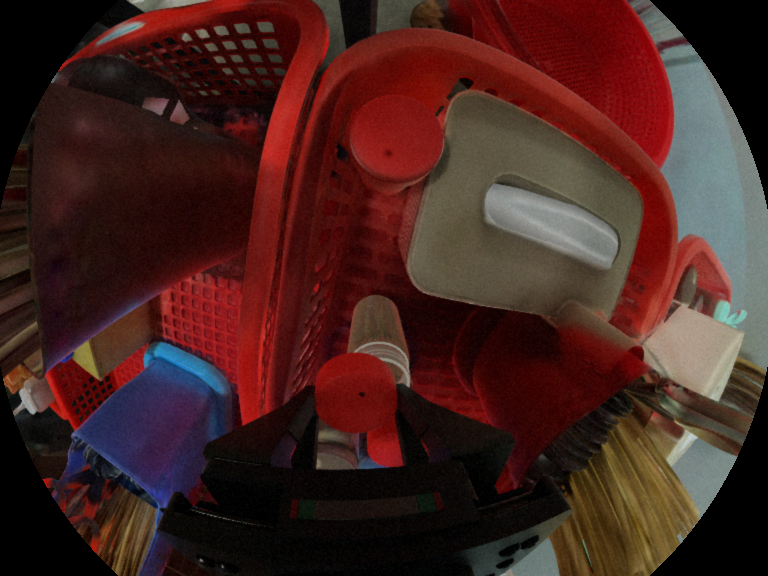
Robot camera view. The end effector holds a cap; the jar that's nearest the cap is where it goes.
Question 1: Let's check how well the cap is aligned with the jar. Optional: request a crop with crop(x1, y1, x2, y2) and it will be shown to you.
crop(250, 260, 450, 460)
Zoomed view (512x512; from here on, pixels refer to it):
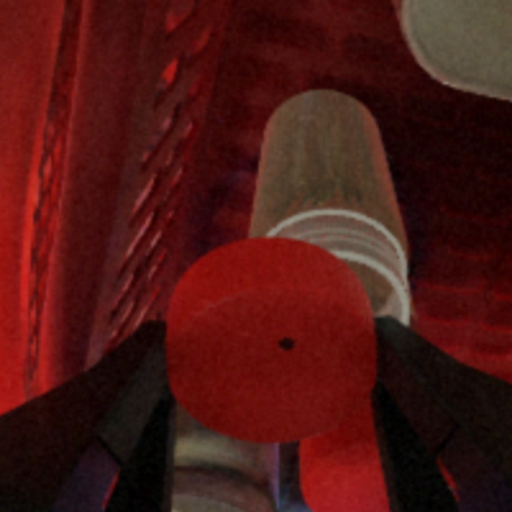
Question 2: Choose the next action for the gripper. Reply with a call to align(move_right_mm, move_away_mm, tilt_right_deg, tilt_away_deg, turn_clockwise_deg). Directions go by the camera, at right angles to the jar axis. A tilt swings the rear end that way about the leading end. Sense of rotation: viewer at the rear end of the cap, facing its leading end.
align(13.0, 1.8, -4, 1, 0)
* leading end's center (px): x=269, y=322
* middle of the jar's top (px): x=331, y=318
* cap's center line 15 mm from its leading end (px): x=272, y=368
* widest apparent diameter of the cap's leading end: 203 px
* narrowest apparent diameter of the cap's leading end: 159 px
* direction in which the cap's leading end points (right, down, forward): [-0.12, -0.29, 0.95]
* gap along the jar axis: 4.0 mm
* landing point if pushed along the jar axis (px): x=270, y=311
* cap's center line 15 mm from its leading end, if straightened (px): x=266, y=369
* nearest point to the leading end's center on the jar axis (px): x=331, y=329
